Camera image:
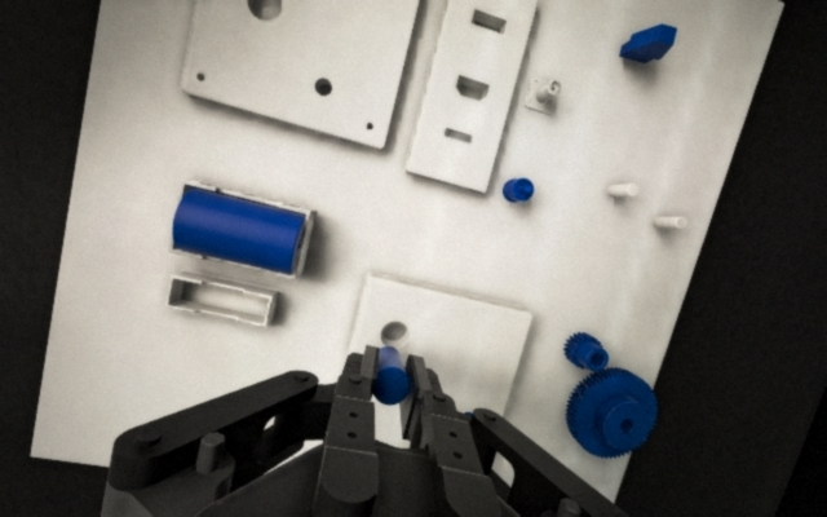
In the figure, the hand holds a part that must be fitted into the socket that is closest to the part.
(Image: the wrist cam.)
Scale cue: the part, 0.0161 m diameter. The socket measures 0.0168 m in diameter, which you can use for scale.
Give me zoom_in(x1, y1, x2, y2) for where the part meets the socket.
zoom_in(290, 290, 460, 460)
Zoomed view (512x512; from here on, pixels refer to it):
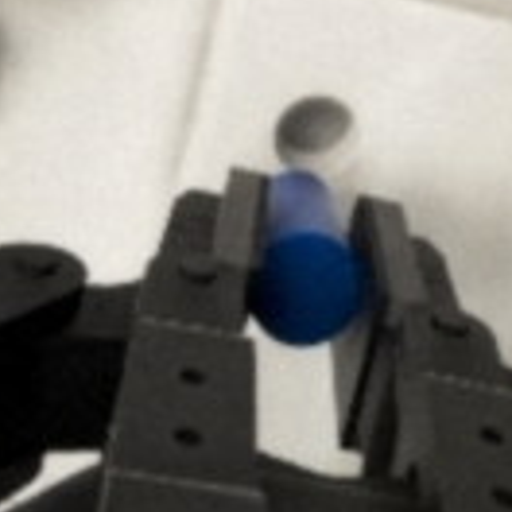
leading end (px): (293, 213)
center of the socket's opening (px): (317, 137)
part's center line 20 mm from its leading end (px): (297, 239)
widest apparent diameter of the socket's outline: 85 px
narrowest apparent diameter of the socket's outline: 80 px
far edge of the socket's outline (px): (323, 177)
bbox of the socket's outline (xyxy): [274, 96, 358, 178]
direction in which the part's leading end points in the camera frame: [-0.10, 0.06, 0.99]
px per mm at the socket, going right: 5.0
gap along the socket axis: 14 mm
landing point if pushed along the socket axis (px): (290, 185)
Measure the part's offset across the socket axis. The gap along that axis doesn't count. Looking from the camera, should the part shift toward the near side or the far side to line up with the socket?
Near side
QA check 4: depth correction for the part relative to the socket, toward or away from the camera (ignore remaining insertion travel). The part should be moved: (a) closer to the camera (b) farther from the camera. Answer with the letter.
a
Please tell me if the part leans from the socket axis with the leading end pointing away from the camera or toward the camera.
away
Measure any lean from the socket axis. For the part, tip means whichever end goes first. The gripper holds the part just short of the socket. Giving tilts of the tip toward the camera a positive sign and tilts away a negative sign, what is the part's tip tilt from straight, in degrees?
-11°
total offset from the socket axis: 11 mm
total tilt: 11°
